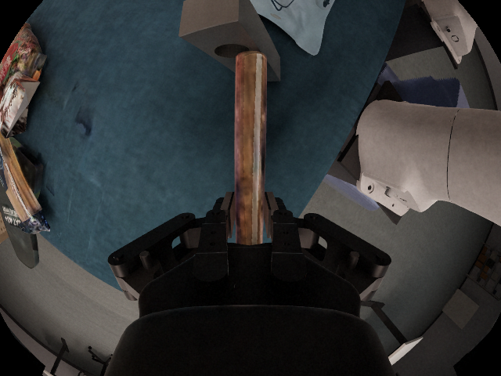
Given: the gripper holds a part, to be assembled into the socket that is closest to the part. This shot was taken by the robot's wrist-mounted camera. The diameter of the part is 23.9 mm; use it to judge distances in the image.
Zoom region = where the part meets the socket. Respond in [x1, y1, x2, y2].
[190, 20, 340, 170]
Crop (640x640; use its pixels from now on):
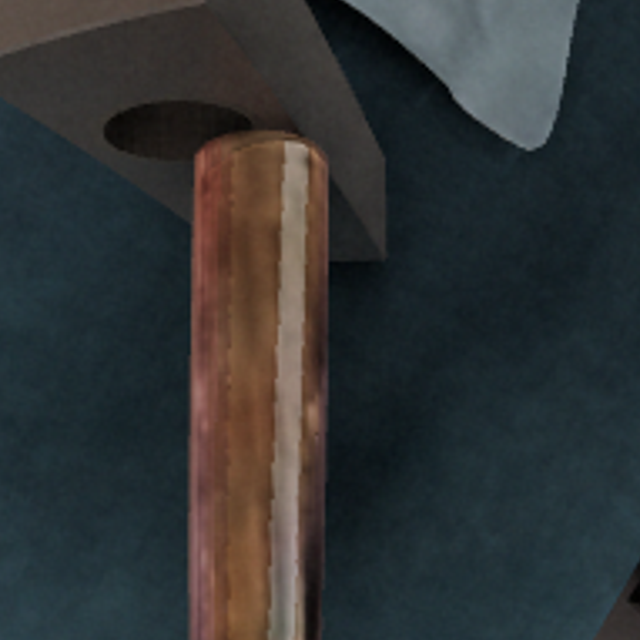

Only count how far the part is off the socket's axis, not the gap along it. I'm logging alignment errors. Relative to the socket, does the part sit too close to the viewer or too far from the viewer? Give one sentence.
It sits too far from the viewer.

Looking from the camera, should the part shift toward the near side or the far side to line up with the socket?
Near side

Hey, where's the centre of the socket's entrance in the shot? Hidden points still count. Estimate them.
[179, 132]

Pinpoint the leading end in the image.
[261, 151]

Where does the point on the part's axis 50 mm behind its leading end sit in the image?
[258, 411]

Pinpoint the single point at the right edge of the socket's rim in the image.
[255, 132]

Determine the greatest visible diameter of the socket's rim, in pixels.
152 px

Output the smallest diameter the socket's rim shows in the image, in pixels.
59 px

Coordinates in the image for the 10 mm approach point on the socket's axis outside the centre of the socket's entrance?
[177, 182]

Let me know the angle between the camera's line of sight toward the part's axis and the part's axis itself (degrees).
66°

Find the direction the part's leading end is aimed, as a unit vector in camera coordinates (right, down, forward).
[0.01, -0.96, -0.27]

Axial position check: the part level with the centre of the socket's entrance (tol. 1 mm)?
Yes

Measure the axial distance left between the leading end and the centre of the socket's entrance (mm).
0 mm

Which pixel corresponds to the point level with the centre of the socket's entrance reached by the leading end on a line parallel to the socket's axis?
[261, 150]
